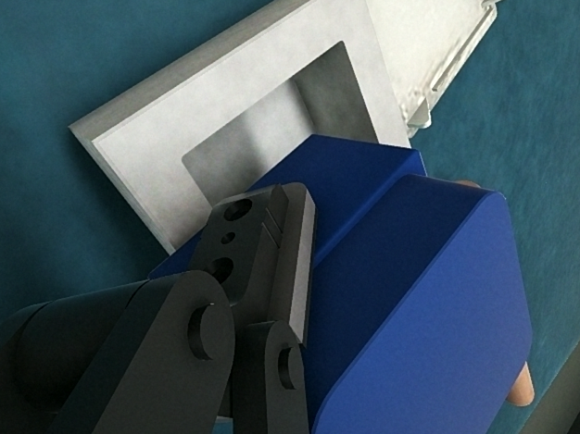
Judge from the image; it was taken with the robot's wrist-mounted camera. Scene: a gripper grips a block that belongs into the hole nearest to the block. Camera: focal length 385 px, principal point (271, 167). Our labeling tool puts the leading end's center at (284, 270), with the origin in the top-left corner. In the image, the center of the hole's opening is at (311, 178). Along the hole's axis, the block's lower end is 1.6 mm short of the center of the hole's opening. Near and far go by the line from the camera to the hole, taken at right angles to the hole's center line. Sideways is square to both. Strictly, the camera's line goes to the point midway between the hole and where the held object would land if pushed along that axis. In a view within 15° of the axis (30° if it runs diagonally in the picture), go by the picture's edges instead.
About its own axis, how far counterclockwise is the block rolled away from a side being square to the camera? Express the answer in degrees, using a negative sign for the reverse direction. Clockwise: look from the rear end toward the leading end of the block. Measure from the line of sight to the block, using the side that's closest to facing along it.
-19

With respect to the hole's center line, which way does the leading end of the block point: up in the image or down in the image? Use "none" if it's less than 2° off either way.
none

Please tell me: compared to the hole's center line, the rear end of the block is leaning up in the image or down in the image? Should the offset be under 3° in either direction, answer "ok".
ok

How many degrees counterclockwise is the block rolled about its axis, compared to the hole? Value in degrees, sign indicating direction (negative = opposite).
0

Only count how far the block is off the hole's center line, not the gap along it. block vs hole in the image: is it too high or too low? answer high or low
low

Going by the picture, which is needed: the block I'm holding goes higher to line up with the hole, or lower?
higher
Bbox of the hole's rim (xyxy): [179, 38, 396, 312]
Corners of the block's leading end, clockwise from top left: (145, 276), (313, 131), (374, 266), (257, 402)
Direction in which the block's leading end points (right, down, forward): [-0.57, -0.16, 0.81]
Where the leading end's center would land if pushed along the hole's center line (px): (281, 268)
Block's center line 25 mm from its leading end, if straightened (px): (339, 306)
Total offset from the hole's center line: 0.031 m
